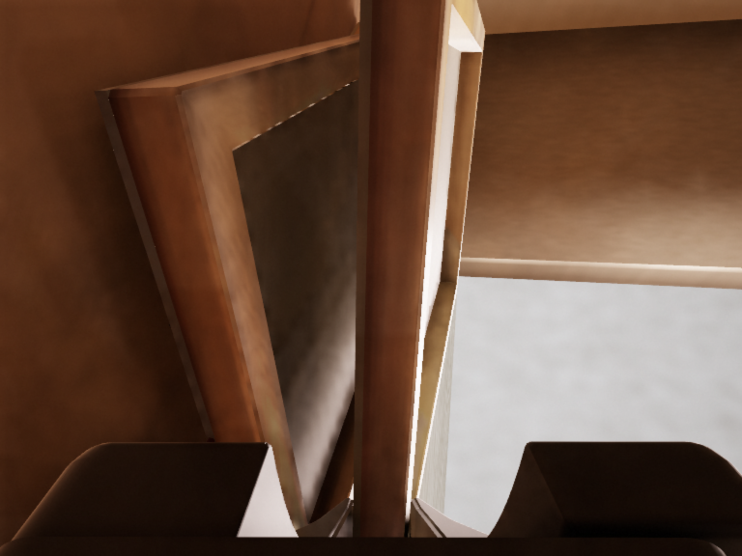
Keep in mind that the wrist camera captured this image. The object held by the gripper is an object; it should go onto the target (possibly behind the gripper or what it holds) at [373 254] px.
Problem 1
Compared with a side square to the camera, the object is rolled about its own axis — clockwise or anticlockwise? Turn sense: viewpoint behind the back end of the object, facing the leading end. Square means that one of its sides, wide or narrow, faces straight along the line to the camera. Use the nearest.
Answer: Anticlockwise
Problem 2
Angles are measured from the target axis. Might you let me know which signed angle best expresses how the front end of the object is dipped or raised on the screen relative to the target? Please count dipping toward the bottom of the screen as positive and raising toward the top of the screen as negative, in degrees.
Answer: -4°
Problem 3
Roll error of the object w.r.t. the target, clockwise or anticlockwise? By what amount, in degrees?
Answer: Clockwise, 6 degrees
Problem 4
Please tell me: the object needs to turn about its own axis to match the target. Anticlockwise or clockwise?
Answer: Anticlockwise
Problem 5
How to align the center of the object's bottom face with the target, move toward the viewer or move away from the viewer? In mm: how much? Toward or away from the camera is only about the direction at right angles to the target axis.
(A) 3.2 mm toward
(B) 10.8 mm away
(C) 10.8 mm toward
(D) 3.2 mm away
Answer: C
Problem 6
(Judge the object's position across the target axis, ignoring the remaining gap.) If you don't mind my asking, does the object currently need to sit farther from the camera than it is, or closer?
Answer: closer
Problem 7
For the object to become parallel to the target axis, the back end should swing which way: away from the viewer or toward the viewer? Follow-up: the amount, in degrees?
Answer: 0 degrees
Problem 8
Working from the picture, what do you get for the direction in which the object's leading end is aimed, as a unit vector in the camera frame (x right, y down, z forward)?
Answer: [-0.97, -0.12, 0.21]
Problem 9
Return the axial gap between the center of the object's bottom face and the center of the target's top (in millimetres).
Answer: 19.3 mm
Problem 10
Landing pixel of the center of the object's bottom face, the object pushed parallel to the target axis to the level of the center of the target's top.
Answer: (378, 237)
